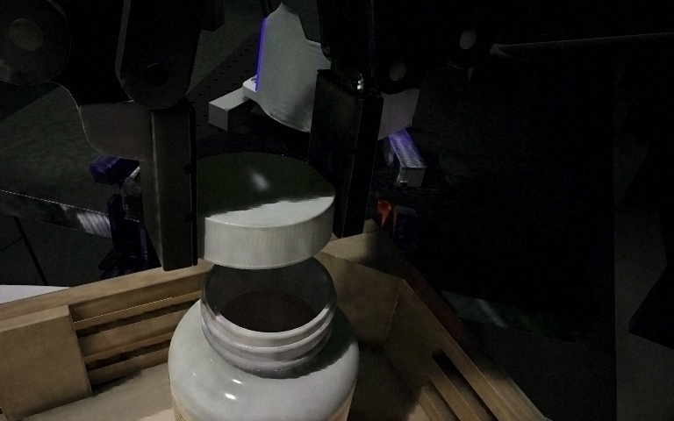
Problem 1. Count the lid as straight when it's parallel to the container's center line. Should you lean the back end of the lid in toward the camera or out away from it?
toward
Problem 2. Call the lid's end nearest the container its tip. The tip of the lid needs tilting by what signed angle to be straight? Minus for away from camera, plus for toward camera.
-7°
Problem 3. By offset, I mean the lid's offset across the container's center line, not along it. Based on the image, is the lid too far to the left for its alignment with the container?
Yes
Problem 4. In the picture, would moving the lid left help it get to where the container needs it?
No
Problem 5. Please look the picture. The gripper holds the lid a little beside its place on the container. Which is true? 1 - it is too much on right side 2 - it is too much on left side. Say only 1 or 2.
2
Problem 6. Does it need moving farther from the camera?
No.
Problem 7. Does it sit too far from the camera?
Yes.
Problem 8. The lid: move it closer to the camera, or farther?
Closer
